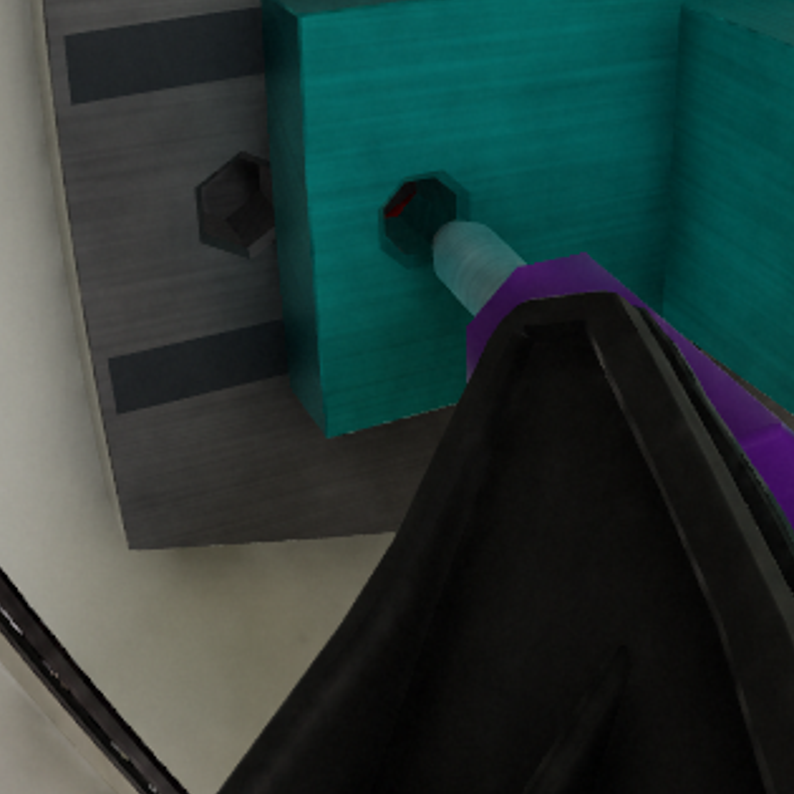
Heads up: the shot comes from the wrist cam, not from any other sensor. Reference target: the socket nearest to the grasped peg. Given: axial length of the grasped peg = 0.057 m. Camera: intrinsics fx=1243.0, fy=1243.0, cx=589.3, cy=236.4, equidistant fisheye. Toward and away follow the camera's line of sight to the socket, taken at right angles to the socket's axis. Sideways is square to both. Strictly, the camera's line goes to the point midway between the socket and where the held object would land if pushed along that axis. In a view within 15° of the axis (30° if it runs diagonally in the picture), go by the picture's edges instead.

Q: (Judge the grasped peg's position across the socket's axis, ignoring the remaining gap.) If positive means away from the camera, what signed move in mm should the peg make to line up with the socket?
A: -3 mm
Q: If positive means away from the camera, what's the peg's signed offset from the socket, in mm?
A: +3 mm
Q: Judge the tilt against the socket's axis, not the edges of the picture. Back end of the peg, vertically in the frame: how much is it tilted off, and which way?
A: 3°, down
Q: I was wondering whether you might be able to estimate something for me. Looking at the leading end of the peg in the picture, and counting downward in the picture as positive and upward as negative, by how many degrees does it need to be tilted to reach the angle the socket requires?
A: +3°
